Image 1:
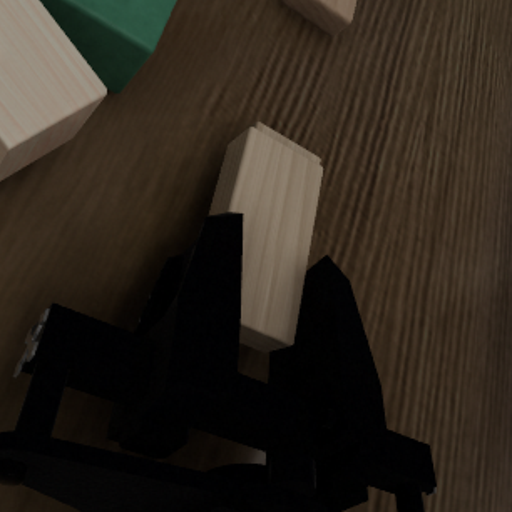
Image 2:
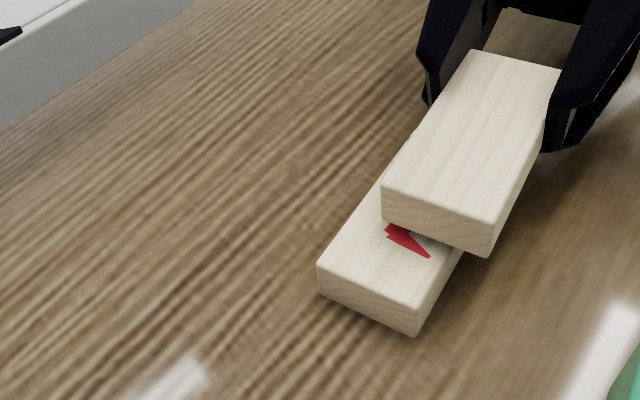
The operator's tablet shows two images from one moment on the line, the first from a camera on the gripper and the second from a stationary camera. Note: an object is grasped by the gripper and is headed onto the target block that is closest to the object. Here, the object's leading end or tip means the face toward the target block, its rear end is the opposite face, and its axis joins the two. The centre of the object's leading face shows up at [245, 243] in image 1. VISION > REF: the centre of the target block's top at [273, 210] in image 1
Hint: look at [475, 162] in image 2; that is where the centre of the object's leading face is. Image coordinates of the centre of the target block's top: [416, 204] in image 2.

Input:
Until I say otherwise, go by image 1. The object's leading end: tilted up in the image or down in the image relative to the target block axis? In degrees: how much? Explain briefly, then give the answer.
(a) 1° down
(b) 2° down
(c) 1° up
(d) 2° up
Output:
Leading end at [245, 243]
10 mm back along its center line: [264, 232]
If it were straight, that would be at [263, 234]
The difference has a component of 1.1 px up in the image
At about 3.58 px/mm, that's 1.1 / 3.58 = 0.3 mm
Its rear end leans asin(0.3 / 10) = 2° that way, so its leading end points down in the image
Answer: b

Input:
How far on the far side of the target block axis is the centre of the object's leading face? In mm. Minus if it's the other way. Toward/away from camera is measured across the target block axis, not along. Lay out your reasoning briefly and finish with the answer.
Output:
Image 1: leading end at [245, 243], target block at [273, 210]
Image 2: leading end at [475, 162], target block at [416, 204]
Let g be the gap along the axis, d the offset away from image 1's camera, and s the offset downward in image 1
s ≈ 5.0 mm
In image 1 it looks -11.6 mm out along the axis: 0.63 g + 0.78 d - 0.02 s = -11.6
In image 2 it looks 12.2 mm out along the axis: 0.68 g - 0.31 d + 0.67 s = 12.2
Solving: g = 4.6 mm, d = -18.5 mm
Answer: -18.5

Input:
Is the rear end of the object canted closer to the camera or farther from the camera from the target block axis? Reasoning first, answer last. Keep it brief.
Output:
Leading end at [245, 243]
10 mm back along its center line: [264, 232]
If it were straight, that would be at [263, 234]
The difference has a component of 1.0 px farther from the camera
At about 2.86 px/mm, that's 1.0 / 2.86 = 0.3 mm
Its rear end leans asin(0.3 / 10) = 2° that way, so its leading end points closer to the camera
Answer: farther

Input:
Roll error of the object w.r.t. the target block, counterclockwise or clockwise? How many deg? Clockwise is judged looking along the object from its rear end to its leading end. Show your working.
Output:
Across its leading end, its midline runs from [204, 223] to [282, 261]
Matched to the target block, that would run from [205, 222] to [282, 262]
So it's rolled about 1° counterclockwise
Answer: 1° counterclockwise
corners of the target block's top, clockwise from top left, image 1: [258, 118], [323, 157], [289, 312], [211, 276]
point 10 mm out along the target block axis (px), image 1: [291, 201]
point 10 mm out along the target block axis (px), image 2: [418, 177]
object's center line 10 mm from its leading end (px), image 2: [479, 134]
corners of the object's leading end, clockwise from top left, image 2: [466, 85], [559, 110], [487, 261], [379, 220]
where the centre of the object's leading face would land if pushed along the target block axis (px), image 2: [473, 174]
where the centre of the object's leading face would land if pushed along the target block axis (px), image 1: [236, 246]

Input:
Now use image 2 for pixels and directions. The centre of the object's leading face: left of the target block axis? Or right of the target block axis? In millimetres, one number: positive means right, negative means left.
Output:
13.8

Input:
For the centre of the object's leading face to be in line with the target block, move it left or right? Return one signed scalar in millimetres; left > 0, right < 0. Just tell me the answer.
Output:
13.8
